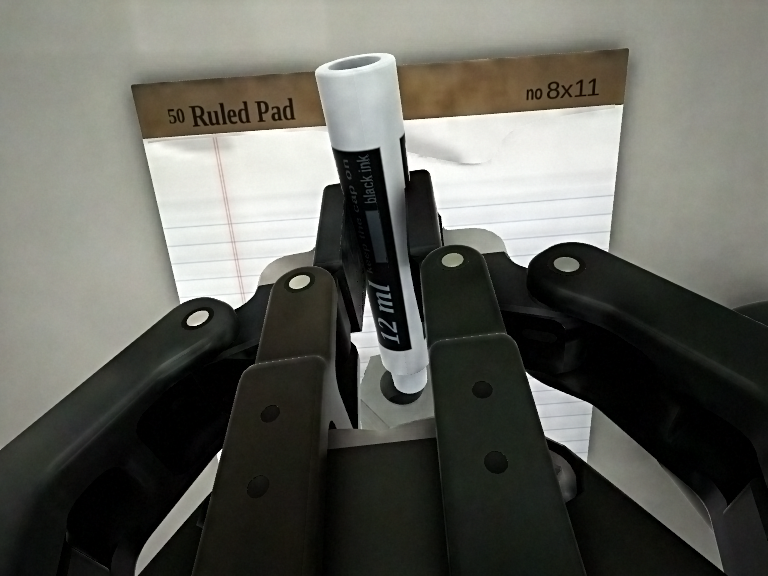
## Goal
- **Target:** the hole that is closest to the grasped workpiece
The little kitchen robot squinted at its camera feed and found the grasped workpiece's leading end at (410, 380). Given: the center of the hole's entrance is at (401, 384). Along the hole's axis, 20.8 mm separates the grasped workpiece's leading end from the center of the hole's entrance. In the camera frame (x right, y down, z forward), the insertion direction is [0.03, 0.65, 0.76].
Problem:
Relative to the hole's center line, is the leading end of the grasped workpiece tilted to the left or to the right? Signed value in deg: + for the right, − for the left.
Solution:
+7

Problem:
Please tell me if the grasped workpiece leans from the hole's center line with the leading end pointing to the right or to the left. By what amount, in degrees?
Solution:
7° right

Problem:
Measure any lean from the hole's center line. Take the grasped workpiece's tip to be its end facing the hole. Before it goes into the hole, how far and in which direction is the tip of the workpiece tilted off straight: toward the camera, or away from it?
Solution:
11° toward the camera

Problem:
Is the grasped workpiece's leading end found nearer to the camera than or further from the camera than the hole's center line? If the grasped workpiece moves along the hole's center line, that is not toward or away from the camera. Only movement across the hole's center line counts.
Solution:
nearer

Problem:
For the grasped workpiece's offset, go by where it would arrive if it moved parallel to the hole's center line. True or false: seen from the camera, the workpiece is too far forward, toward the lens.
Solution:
True
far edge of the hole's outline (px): (402, 364)
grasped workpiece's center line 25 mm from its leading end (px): (401, 329)
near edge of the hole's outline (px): (401, 404)
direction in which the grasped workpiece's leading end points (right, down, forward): [0.15, 0.78, 0.61]
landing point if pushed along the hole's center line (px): (409, 405)
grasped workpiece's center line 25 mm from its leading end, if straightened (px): (411, 341)
